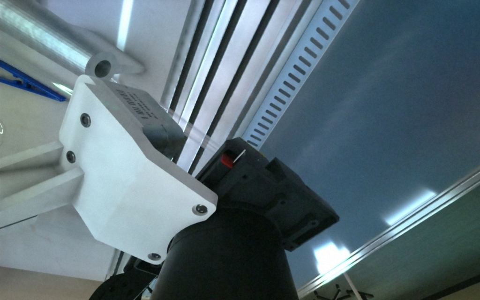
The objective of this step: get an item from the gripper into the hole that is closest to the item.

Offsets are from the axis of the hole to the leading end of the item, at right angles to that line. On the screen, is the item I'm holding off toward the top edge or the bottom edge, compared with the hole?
bottom

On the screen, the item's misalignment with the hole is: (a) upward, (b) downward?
(b) downward

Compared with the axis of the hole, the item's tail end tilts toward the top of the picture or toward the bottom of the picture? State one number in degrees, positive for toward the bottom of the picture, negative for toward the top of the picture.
3

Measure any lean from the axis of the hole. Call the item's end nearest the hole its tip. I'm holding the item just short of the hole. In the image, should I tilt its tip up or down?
Down

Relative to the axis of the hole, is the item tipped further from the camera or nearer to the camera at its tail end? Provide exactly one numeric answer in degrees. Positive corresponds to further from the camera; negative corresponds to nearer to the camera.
0
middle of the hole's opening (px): (103, 69)
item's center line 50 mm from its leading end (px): (179, 123)
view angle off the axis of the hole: 60°
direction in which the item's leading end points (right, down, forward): [-0.76, -0.56, -0.31]
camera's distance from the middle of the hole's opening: 17.6 cm
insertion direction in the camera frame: [-0.80, -0.52, -0.31]
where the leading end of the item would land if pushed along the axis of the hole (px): (103, 72)
